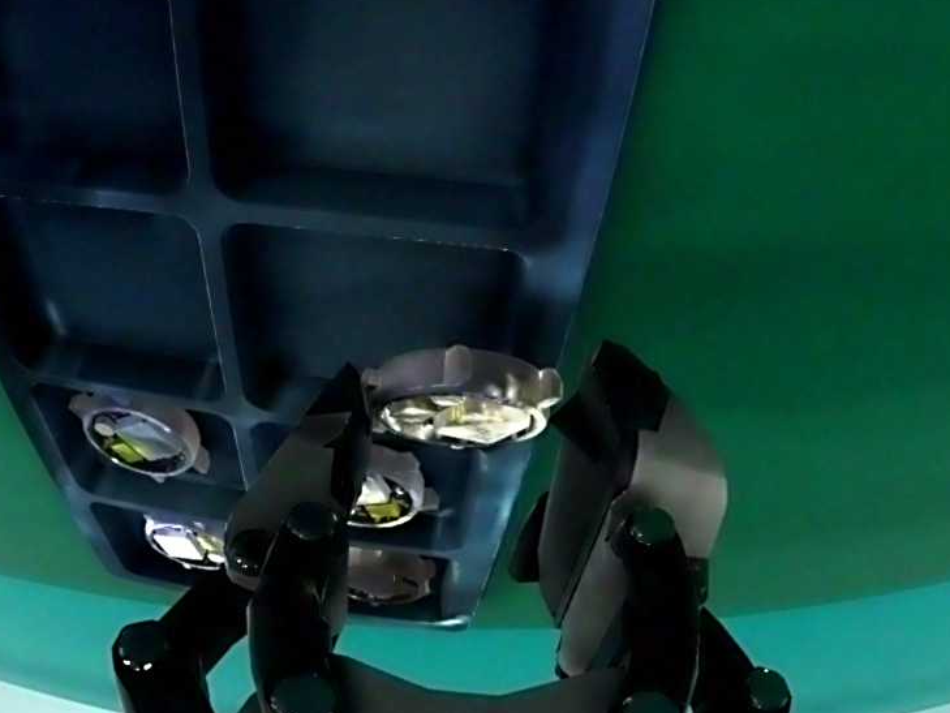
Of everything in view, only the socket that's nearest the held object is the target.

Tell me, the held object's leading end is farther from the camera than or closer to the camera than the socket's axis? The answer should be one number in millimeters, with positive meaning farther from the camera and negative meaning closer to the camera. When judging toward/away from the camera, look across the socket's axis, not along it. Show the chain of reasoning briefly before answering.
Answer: Leading end at (461, 378), socket at (370, 343)
Gap along the axis ≈ 9.8 mm
Pushed straight in, it lands at (463, 344)
Its miss has a component of 9.6 px closer to the camera
Scale that way ≈ 3.04 px/mm
Offset = 9.6 / 3.04 = 3.2 mm
=> -3.2
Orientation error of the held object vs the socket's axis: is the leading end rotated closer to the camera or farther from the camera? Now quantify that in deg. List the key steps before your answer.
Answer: If it were straight, the held object would be seen about 50° from end-on
It's seen about 68° from end-on
Its tail end leans 68 - 50 = 18° farther from the camera, so its leading end points closer to the camera
=> 18 degrees closer
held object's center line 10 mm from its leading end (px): (459, 423)
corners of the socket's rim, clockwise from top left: (219, 220), (534, 253), (491, 437), (247, 408)
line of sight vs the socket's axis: 48 degrees
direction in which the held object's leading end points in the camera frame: [0.09, -0.85, 0.53]
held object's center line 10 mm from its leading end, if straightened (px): (459, 416)
